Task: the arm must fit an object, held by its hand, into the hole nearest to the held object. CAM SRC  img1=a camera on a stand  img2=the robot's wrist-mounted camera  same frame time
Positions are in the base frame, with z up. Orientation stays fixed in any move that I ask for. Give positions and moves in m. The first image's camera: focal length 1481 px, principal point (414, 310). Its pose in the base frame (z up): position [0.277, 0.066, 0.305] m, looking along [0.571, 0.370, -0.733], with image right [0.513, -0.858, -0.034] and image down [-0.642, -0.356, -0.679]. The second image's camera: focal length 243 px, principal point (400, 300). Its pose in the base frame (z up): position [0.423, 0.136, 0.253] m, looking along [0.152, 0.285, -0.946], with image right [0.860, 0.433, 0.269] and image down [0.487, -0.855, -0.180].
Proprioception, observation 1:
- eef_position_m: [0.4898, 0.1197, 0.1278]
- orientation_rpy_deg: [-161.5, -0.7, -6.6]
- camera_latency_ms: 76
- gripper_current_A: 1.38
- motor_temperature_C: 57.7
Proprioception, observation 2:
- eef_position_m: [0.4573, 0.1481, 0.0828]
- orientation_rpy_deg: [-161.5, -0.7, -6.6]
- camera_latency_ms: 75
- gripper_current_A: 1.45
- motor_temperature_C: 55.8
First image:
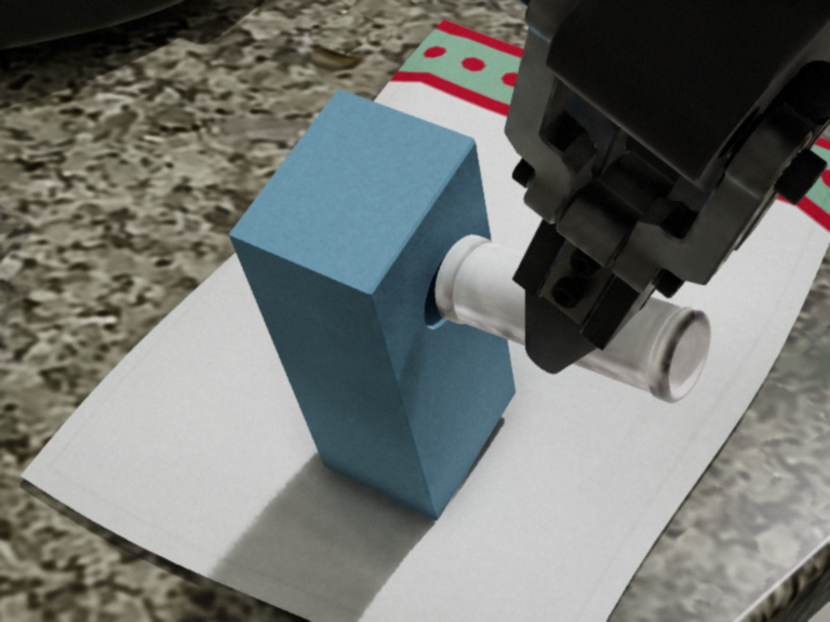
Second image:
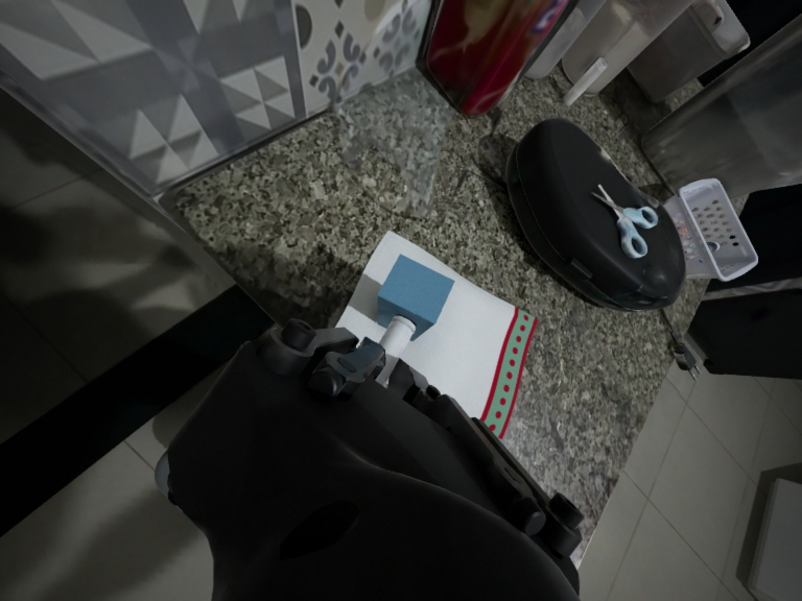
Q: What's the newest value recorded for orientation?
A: [-161.5, -0.7, -6.6]
